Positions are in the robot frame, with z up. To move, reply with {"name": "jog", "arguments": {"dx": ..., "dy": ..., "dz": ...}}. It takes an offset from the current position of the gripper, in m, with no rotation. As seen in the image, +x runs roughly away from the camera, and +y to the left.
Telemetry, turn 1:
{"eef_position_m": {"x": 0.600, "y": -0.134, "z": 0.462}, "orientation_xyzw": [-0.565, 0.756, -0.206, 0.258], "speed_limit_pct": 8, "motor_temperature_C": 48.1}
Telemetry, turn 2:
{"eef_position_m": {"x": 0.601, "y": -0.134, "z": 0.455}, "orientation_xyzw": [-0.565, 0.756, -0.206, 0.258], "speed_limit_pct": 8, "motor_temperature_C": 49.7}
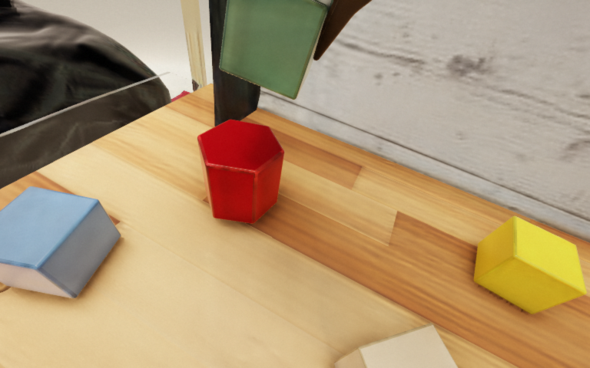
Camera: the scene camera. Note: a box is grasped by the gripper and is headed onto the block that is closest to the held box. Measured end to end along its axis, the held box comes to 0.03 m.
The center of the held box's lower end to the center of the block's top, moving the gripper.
{"name": "jog", "arguments": {"dx": -0.002, "dy": 0.010, "dz": -0.034}}

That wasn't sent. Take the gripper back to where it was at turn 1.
{"name": "jog", "arguments": {"dx": -0.001, "dy": 0.000, "dz": 0.007}}
